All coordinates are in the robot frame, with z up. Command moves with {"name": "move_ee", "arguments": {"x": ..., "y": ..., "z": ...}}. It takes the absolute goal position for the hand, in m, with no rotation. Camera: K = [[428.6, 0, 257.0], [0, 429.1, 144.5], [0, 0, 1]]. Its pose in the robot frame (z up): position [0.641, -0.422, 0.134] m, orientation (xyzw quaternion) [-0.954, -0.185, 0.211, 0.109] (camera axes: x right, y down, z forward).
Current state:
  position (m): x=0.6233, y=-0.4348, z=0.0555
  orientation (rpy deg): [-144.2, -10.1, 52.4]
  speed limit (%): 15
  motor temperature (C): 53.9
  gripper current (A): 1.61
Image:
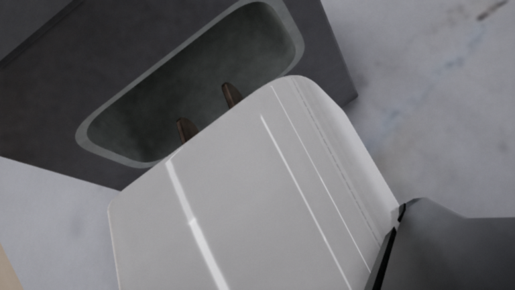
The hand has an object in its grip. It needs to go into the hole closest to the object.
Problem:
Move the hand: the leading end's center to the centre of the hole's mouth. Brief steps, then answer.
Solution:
Now at x=0.6233, y=-0.4348, z=0.0555
Move by x=-0.0059, y=0.0023, z=-0.0037
x: 0.6233 - 0.0059 = 0.6174
y: -0.4348 + 0.0023 = -0.4325
z: 0.0555 - 0.0037 = 0.0518
Final answer: {"name": "move_ee", "arguments": {"x": 0.6174, "y": -0.4325, "z": 0.0518}}
